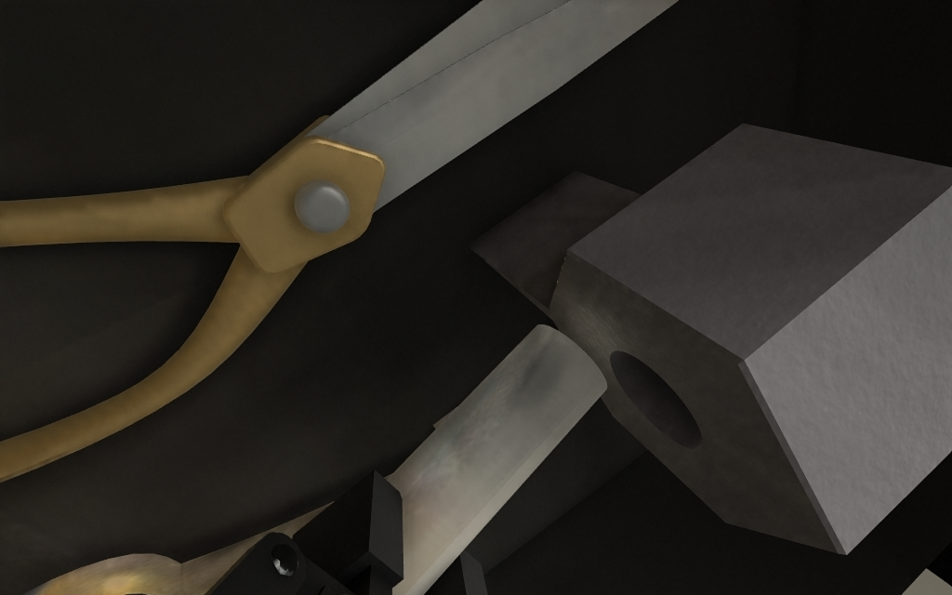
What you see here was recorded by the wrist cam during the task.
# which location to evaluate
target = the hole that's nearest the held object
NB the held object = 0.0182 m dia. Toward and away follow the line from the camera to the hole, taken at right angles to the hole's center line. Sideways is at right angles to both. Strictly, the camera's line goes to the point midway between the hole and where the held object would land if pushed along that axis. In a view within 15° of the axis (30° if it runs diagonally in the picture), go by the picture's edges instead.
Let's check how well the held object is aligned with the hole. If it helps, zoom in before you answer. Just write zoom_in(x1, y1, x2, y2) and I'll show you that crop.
zoom_in(340, 125, 810, 595)
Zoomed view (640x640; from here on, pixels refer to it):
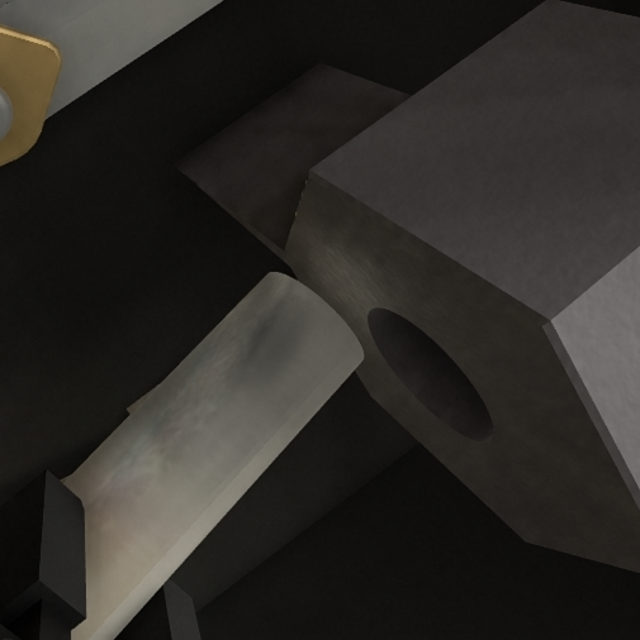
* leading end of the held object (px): (314, 315)
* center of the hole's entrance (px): (425, 373)
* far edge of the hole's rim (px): (402, 383)
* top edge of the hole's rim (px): (369, 310)
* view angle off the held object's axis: 75°
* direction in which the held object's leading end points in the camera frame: [0.70, -0.68, 0.21]
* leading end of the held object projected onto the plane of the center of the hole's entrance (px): (340, 295)
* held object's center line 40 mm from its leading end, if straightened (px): (86, 490)

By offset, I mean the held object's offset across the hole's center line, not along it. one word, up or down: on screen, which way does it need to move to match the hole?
down

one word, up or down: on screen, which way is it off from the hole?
up

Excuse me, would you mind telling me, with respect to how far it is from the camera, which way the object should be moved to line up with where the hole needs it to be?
Nearer the camera

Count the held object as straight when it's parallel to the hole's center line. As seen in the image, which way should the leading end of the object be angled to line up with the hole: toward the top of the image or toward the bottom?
bottom

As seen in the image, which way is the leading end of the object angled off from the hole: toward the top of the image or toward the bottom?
top
